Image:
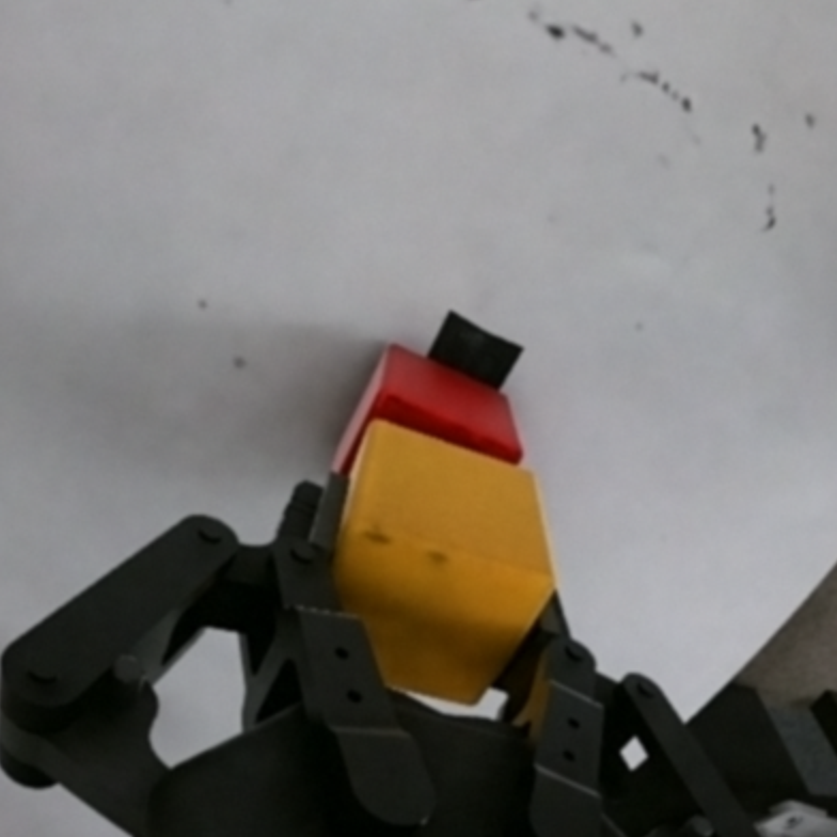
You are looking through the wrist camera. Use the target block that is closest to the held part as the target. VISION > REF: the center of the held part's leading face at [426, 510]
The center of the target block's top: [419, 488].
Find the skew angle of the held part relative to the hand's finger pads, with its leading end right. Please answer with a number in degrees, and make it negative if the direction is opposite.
0
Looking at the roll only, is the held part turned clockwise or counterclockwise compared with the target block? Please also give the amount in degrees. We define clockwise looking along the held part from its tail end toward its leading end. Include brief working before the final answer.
Across its leading end, its midline runs from [347, 484] to [502, 534]
Matched to the target block, that would run from [349, 478] to [499, 539]
So it's rolled about 5° counterclockwise
=> 5 degrees counterclockwise
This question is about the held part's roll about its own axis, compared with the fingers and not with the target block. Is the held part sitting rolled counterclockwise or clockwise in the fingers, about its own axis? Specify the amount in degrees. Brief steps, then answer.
Across its leading end, its midline runs from [347, 484] to [502, 534]
Square in the fingers, that would run from [349, 478] to [499, 539]
So it's rolled about 6° counterclockwise
=> 6 degrees counterclockwise
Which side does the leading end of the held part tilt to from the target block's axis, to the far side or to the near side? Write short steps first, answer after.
Leading end at [426, 510]
30 mm back along its center line: [422, 580]
If it were straight, that would be at [425, 574]
The difference has a component of 6.3 px to the far side
At about 3.22 px/mm, that's 6.3 / 3.22 = 2.0 mm
Its tail end leans asin(2.0 / 30) = 4° that way, so its leading end points to the near side
=> near side
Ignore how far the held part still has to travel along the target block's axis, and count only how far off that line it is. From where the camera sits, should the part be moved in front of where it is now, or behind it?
in front
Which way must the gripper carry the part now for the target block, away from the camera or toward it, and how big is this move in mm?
Toward the camera, 1.2 mm.
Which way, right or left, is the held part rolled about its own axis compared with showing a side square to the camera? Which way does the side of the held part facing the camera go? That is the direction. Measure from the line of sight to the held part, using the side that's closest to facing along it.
right
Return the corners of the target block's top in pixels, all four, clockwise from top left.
[380, 389], [526, 454], [453, 572], [317, 517]
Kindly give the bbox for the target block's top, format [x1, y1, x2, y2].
[317, 389, 526, 572]
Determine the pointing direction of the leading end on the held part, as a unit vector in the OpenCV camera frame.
[-0.01, -0.35, 0.94]
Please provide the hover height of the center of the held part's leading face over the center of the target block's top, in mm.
10.6
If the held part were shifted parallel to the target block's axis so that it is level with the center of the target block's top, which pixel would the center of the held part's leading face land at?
[426, 492]
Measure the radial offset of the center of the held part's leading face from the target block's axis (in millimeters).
2.5
